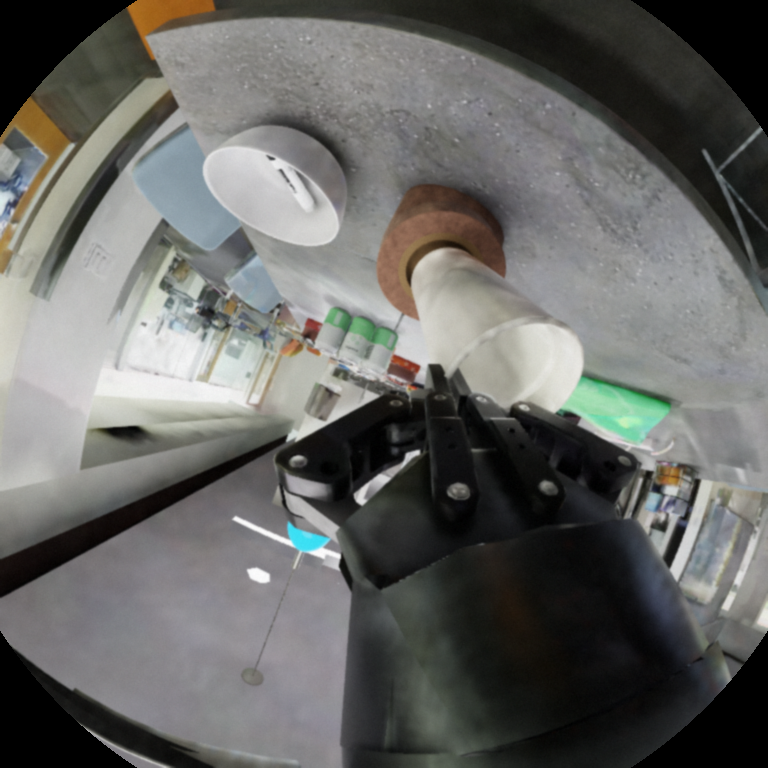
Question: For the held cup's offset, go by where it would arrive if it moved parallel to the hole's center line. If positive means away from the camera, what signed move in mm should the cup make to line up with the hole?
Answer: +2 mm
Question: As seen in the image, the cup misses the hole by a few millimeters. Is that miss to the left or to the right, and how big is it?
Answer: To the right, 2 mm
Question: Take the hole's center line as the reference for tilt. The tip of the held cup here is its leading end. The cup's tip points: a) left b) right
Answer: a
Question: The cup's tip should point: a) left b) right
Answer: b
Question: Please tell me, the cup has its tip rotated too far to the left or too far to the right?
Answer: Too far to the left.
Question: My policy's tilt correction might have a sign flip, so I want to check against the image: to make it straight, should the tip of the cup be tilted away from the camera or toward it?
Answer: The tip should be tilted toward the camera.
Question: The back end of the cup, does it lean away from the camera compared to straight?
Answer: No
